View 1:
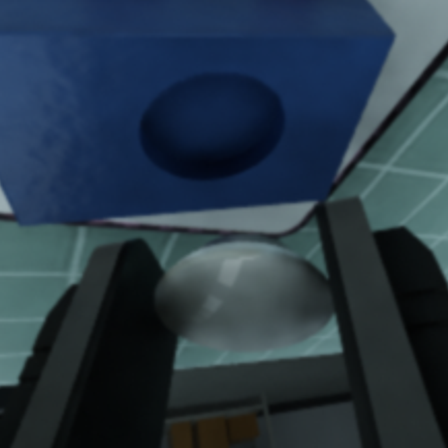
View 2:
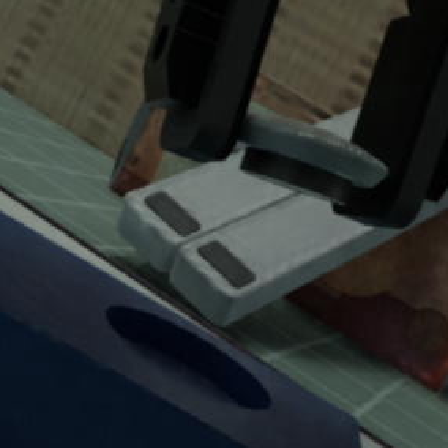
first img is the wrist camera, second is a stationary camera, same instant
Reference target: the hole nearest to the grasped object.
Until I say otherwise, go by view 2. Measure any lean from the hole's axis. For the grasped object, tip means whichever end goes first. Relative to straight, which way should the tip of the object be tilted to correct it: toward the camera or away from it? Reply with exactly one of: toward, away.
away
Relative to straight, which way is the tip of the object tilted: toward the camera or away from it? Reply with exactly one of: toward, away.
toward
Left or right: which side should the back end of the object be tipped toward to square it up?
Right
